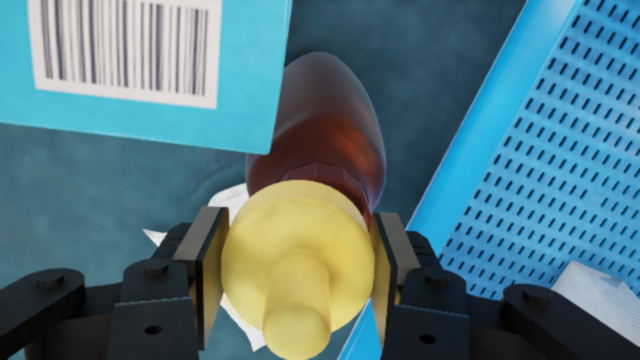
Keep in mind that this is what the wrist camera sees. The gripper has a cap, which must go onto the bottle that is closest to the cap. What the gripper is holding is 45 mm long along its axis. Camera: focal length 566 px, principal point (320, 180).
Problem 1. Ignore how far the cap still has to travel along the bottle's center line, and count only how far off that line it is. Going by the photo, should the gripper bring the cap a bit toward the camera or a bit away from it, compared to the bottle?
A bit away from the camera, 4.7 mm.
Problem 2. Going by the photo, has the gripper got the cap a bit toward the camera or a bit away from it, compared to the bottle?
A bit toward the camera, 4.7 mm.
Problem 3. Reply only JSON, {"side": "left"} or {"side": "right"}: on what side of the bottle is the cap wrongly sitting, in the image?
{"side": "left"}
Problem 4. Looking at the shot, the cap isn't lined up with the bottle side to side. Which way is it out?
Left
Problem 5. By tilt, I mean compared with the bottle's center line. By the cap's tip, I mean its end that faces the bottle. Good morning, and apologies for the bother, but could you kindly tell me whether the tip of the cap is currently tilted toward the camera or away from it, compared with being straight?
Away
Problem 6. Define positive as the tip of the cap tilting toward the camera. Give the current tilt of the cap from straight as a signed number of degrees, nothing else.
-6.9
